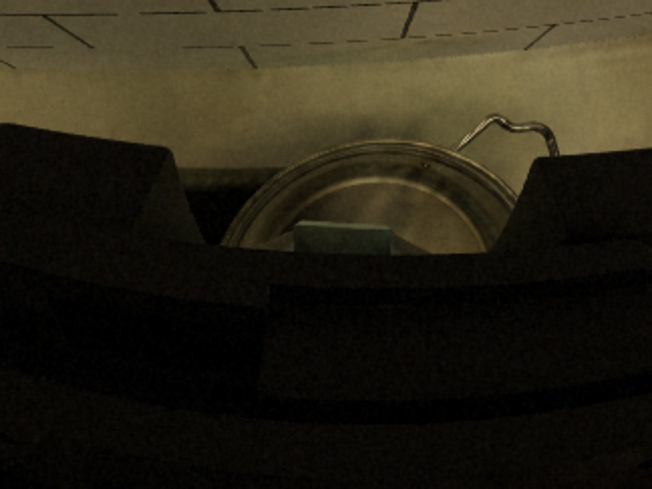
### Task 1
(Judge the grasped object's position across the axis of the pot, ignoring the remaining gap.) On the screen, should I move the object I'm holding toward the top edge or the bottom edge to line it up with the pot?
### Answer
bottom
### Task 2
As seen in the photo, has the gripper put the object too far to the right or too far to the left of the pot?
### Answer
It has put it too far to the left.
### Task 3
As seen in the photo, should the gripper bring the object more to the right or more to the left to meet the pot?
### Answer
It should bring it more to the right.
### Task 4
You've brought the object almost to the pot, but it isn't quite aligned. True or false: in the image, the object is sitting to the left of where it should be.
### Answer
True
